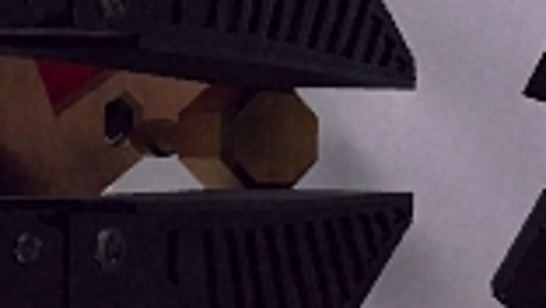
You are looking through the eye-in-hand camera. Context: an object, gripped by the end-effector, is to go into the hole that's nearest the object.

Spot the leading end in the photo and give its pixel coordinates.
(137, 137)
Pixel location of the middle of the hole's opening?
(123, 122)
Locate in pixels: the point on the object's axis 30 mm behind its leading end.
(248, 137)
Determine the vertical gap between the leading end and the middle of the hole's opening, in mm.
4.3 mm
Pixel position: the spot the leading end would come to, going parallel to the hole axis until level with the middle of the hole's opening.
(111, 137)
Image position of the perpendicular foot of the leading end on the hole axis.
(149, 123)
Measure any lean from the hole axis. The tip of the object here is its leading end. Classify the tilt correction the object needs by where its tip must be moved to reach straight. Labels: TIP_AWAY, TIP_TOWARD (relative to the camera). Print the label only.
TIP_TOWARD
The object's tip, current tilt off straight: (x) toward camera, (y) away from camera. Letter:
y
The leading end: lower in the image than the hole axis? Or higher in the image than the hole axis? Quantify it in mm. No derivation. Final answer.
Lower, 2.4 mm
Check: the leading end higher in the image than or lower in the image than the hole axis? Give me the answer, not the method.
Lower
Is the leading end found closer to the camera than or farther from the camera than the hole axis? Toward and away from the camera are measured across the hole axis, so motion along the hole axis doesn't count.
Closer
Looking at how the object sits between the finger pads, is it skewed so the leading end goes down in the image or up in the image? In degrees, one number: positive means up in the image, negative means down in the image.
-0.1
